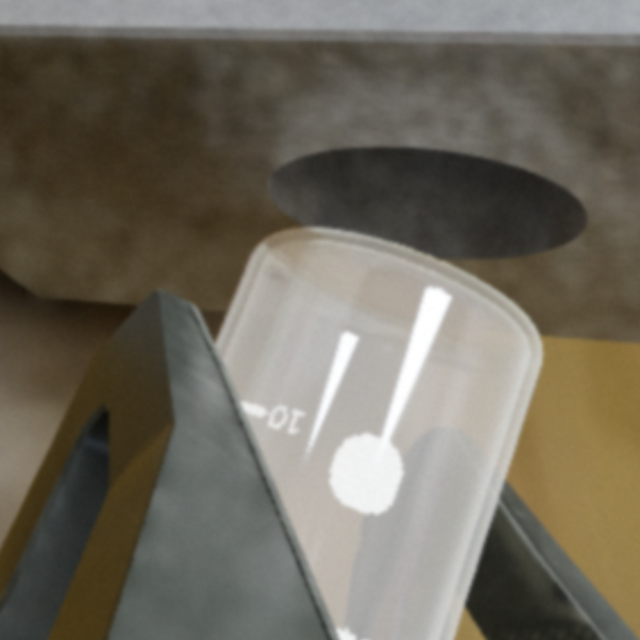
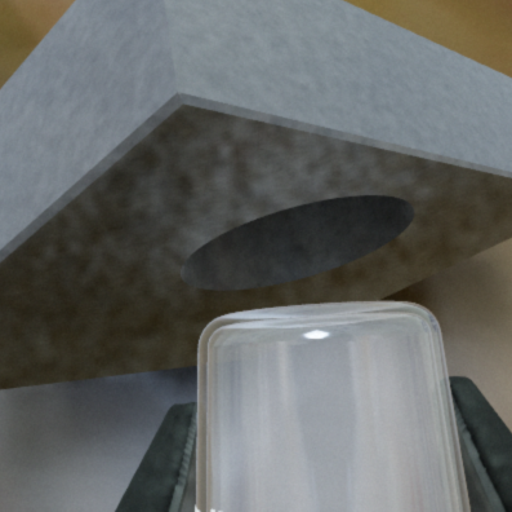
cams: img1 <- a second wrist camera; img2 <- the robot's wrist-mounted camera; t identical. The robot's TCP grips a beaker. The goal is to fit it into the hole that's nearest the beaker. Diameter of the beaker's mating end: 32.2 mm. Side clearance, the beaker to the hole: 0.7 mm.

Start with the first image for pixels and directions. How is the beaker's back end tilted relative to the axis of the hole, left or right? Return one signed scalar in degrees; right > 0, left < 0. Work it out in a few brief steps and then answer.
Leading end at (403, 283)
20 mm back along its center line: (338, 463)
If it were straight, that would be at (381, 474)
The difference has a component of 44.5 px left
At about 9.97 px/mm, that's 44.5 / 9.97 = 4.5 mm
Its back end leans asin(4.5 / 20) = 13° that way, so its leading end points right
Final answer: -13

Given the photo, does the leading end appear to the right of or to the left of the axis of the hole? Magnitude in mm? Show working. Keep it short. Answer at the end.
Leading end at (403, 283), hole at (424, 208)
Gap along the axis ≈ 7.8 mm
Pushed straight in, it lands at (410, 214)
Its miss has a component of 13.1 px left
Scale that way ≈ 9.41 px/mm
Offset = 13.1 / 9.41 = 1.4 mm
Final answer: 1.4 mm left

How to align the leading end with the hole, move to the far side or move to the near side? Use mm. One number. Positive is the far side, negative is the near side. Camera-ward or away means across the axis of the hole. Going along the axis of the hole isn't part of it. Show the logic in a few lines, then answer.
The first image: leading end at (403, 283), hole at (424, 208)
The second image: leading end at (317, 310), hole at (300, 247)
Let g be the gap along the axis, d the offset away from the first image's camera, and s the offset to the right in the first image
s ≈ -1.4 mm
In the first image it looks 8.2 mm out along the axis: 0.94 g + 0.34 d = 8.2
In the second image it looks 0.1 mm across the axis (right is positive): 0.52 d + 0.86 s = 0.1
Solving: g = 7.8 mm, d = 2.5 mm
Final answer: -2.5
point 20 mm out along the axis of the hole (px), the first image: (404, 394)
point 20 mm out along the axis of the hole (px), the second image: (342, 413)
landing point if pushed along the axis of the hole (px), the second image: (302, 253)
